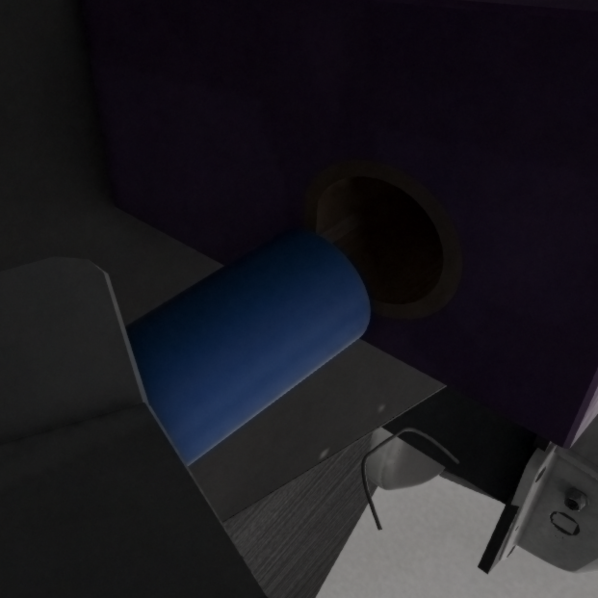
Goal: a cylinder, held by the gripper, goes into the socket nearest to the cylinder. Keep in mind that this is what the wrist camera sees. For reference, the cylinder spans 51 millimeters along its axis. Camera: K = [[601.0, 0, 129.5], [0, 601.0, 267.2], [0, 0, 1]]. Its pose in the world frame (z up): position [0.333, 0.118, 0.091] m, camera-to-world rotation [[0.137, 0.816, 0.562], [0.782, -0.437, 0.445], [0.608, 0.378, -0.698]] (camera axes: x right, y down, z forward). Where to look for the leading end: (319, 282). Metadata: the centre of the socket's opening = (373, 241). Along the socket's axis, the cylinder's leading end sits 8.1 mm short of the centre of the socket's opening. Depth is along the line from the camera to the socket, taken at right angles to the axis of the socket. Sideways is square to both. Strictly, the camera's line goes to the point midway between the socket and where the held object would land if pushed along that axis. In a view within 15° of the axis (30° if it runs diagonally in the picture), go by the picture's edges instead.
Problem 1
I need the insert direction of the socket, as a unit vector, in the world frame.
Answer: [0.00, 1.00, 0.00]
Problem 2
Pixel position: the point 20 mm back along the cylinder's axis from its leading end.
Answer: (188, 371)
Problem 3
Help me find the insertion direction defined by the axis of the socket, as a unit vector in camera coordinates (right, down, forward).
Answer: [0.78, -0.44, 0.44]
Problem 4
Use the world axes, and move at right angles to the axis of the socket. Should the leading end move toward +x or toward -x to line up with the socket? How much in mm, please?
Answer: -x, 2.3 mm
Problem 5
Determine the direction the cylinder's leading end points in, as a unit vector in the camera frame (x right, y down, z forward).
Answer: [0.81, -0.46, 0.36]
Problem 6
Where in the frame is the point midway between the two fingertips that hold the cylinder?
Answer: (56, 431)
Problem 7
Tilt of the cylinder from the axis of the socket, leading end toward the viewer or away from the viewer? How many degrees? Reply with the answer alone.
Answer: Toward, 5.0 degrees
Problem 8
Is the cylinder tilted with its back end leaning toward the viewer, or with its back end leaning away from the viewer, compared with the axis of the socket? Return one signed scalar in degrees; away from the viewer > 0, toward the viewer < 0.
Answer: 5.0
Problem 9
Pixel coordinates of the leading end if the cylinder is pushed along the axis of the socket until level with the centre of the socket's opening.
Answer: (361, 253)
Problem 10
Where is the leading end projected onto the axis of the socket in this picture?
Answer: (330, 271)
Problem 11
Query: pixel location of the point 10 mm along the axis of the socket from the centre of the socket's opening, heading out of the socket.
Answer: (319, 278)
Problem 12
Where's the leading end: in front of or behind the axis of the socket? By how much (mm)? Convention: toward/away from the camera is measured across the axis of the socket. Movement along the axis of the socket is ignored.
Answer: Behind, 2.6 mm
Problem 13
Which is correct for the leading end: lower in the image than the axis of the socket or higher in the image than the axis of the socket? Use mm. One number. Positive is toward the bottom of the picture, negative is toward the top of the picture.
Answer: 0.3
